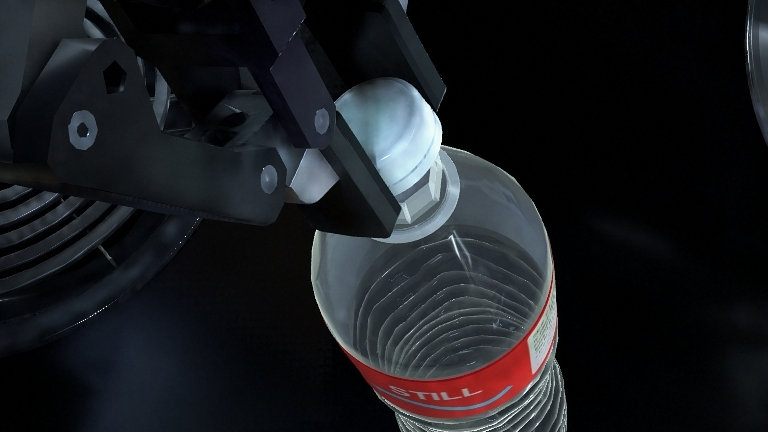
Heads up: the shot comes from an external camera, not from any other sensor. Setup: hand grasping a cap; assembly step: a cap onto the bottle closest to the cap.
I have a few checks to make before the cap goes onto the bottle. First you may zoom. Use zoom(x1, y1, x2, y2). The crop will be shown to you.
zoom(270, 20, 490, 240)
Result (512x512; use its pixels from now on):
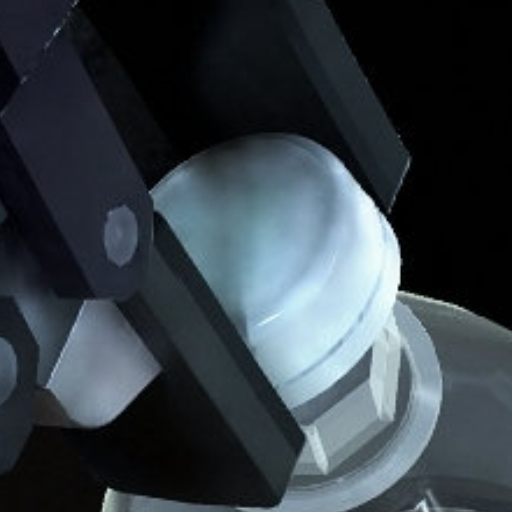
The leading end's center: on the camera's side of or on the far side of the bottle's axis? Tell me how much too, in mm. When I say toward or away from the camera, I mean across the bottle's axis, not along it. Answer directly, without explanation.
far side, 0.9 mm
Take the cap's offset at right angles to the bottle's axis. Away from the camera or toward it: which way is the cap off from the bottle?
away
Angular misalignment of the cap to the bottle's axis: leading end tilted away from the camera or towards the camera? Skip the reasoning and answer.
towards
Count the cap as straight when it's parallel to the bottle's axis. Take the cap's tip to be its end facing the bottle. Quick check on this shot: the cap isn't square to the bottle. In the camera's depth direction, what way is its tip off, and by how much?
Toward the camera, 13°
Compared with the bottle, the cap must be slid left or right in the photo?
Left
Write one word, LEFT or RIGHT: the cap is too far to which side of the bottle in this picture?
RIGHT
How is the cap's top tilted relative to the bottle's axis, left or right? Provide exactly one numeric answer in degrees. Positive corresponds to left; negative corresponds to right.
13
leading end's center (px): [276, 307]
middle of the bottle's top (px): [281, 343]
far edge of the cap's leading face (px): [250, 214]
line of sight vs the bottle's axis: 33°
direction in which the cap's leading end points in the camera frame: [0.45, 0.56, 0.70]
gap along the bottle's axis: 5.2 mm
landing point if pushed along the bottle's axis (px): [285, 334]
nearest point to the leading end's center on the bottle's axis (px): [271, 316]
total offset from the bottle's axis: 1.1 mm
